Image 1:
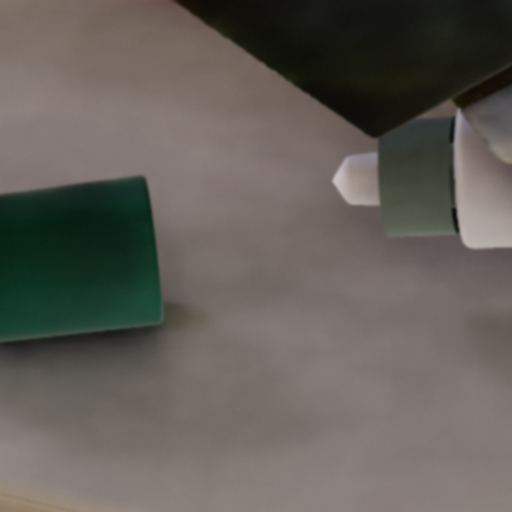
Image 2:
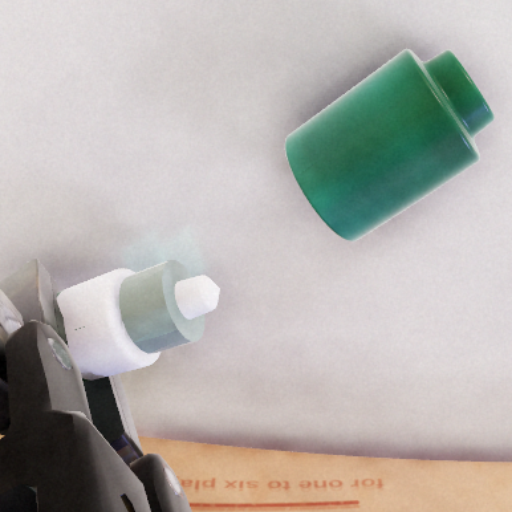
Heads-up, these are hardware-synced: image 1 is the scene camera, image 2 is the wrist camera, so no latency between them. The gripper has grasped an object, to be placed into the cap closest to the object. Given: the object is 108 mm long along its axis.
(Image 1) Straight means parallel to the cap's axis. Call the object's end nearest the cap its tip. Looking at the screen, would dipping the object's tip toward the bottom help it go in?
Yes
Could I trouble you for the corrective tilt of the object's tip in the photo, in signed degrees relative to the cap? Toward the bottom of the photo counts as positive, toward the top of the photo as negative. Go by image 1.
+4.5°
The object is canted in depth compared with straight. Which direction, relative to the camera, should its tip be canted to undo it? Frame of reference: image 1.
Toward the camera
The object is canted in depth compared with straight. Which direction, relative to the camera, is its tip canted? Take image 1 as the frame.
Away from the camera
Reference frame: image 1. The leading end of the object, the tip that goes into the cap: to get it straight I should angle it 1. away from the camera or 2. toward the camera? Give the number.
2
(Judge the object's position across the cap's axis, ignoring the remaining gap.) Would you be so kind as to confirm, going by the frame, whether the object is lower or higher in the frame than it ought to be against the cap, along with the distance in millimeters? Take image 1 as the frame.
Higher, 5.7 mm
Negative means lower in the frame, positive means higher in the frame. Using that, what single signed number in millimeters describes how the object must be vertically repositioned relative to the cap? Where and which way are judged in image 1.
-5.7 mm
